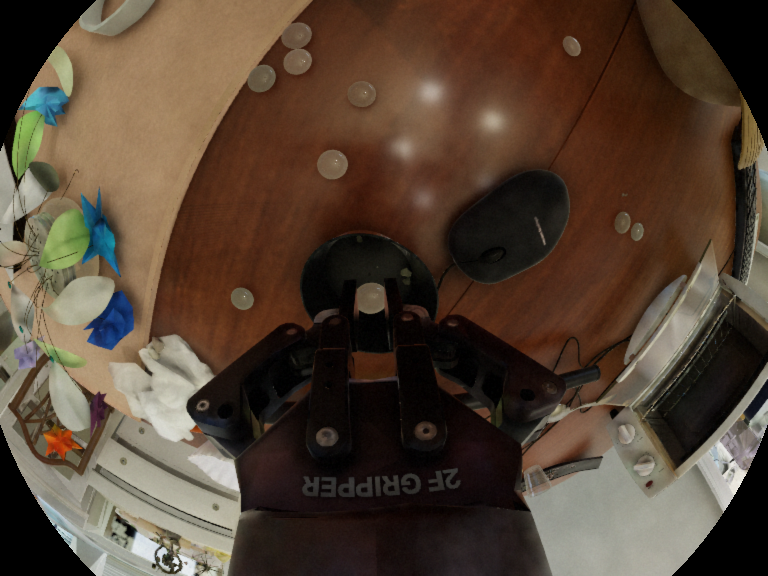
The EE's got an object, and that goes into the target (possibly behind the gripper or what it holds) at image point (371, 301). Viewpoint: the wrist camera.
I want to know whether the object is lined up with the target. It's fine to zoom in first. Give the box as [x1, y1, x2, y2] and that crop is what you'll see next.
[230, 180, 470, 420]
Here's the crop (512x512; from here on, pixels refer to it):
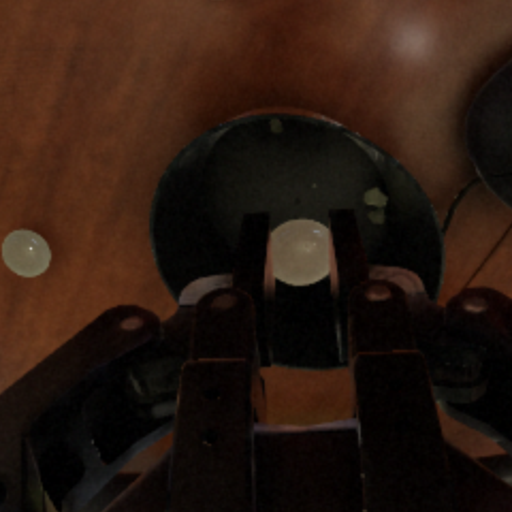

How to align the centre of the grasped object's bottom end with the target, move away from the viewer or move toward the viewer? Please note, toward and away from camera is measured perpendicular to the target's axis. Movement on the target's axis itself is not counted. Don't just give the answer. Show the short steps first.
Leading end at (300,243), target at (301,259)
Gap along the axis ≈ 8.2 mm
Pushed straight in, it lands at (299,229)
Its miss has a component of 30.2 px toward the viewer
Scale that way ≈ 3.0 px/mm
Offset = 30.2 / 3.0 = 10.1 mm
=> away

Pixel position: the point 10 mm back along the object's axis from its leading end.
(301,266)

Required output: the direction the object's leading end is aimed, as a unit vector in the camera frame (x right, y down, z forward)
[-0.07, -0.57, 0.82]

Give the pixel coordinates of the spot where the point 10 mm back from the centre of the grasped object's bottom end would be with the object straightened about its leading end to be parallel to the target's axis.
(301,263)

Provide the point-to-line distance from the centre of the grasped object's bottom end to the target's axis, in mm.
10.0 mm
